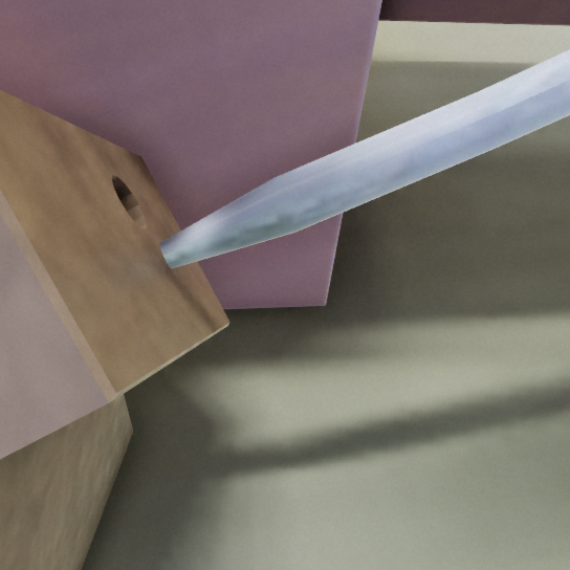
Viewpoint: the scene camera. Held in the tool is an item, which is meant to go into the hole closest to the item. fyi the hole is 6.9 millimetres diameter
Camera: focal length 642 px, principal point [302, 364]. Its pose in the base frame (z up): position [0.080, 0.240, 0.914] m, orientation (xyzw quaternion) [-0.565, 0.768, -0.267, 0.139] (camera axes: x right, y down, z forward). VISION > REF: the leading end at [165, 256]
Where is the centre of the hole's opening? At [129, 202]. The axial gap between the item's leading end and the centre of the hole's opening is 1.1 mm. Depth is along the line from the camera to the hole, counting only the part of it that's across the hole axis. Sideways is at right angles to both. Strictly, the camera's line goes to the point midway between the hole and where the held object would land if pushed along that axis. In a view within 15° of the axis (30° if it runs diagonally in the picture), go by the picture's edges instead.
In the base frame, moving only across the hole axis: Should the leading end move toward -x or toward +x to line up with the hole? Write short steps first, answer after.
Move toward the bottom of the picture ≈ -7.2 mm, along [-0.67, -0.33, -0.67]
Move further from the camera ≈ 2.7 mm, along [0.75, -0.29, -0.60]
x: -7.2 × -0.67 + 2.7 × 0.75 = 6.8 mm
Final answer: +x
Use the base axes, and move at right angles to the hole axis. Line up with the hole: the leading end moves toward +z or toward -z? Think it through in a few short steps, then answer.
Move toward the bottom of the picture ≈ -7.2 mm, along [-0.67, -0.33, -0.67]
Move further from the camera ≈ 2.7 mm, along [0.75, -0.29, -0.60]
z: -7.2 × -0.67 + 2.7 × -0.6 = 3.2 mm
Final answer: +z
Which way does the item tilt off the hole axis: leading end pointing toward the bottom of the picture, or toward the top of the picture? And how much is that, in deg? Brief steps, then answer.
Leading end at [165, 256]
30 mm back along its center line: [404, 150]
If it were straight, that would be at [400, 128]
The difference has a component of 23.5 px toward the bottom of the picture
At about 9.18 px/mm, that's 23.5 / 9.18 = 2.6 mm
Its rear end leans asin(2.6 / 30) = 5° that way, so its leading end points toward the top of the picture
Final answer: Up, 5°
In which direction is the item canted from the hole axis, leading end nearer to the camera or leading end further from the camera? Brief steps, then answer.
If it were straight, the item would be seen about 76° from end-on
It's seen about 82° from end-on
Its rear end leans 82 - 76 = 6° further from the camera, so its leading end points nearer to the camera
Final answer: Nearer
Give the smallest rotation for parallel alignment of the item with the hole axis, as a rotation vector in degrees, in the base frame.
[-7, 0, -1]
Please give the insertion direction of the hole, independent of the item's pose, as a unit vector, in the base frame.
[0.00, 0.90, -0.44]
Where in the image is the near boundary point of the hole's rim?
[122, 204]
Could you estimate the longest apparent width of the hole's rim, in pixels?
62 px
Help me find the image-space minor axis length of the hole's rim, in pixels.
14 px
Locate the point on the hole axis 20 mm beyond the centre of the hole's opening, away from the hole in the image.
[280, 117]
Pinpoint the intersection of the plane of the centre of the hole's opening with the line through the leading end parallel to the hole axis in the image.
[157, 260]
